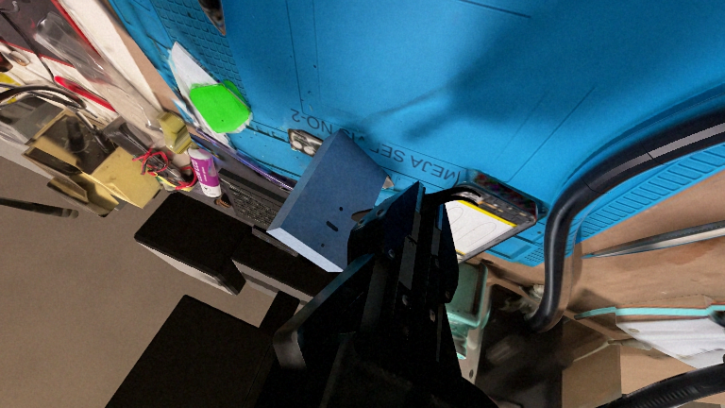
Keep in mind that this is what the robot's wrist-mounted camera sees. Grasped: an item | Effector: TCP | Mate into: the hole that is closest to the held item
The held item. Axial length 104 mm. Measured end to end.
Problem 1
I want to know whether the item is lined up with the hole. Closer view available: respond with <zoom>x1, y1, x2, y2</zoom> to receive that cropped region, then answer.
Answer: <zoom>280, 190, 380, 290</zoom>
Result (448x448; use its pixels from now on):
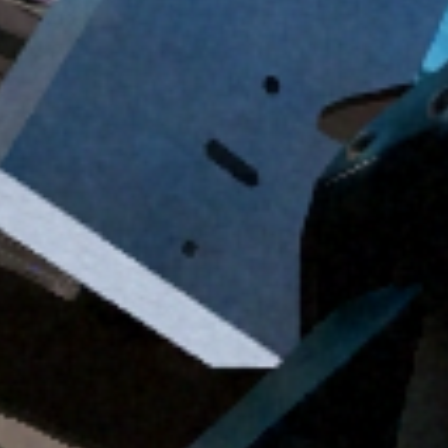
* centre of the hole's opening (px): (232, 163)
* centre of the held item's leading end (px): (327, 129)
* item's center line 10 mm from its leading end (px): (359, 121)
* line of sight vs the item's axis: 33°
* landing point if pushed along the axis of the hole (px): (242, 148)
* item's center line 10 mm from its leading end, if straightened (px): (363, 121)

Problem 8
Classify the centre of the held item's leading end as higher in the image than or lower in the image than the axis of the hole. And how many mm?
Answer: 2.3 mm higher

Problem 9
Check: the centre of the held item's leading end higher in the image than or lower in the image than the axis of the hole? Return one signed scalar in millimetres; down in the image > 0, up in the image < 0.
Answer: -2.3

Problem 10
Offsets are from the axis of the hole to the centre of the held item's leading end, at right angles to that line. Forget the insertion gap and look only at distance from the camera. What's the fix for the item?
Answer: Move it toward the camera.

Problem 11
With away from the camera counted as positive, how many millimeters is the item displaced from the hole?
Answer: 2.9 mm
